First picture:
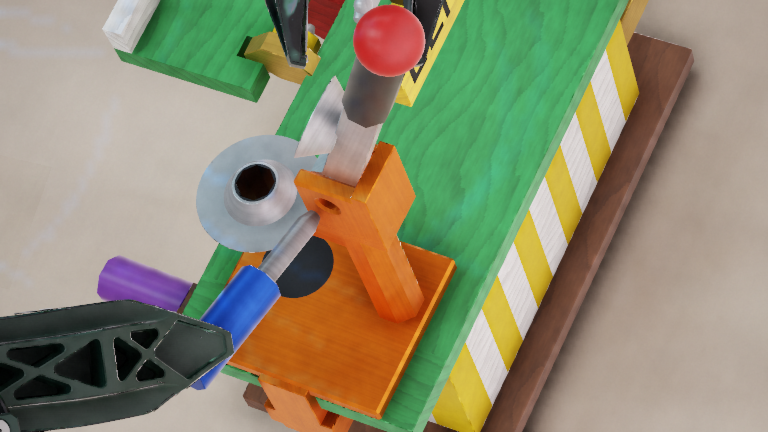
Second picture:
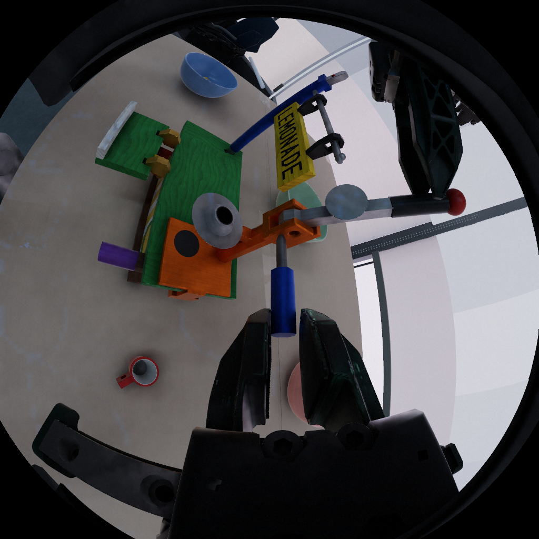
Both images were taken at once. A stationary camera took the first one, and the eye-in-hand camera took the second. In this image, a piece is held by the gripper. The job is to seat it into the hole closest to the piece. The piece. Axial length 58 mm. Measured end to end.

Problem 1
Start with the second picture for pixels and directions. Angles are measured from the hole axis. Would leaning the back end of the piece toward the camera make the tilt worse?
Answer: Yes

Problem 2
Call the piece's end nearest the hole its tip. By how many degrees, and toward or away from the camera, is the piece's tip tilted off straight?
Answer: 11.6 degrees, away from the camera.

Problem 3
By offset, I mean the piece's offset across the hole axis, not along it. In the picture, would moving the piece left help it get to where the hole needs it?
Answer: No

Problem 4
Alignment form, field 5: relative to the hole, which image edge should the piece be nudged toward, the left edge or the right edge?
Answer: Right edge
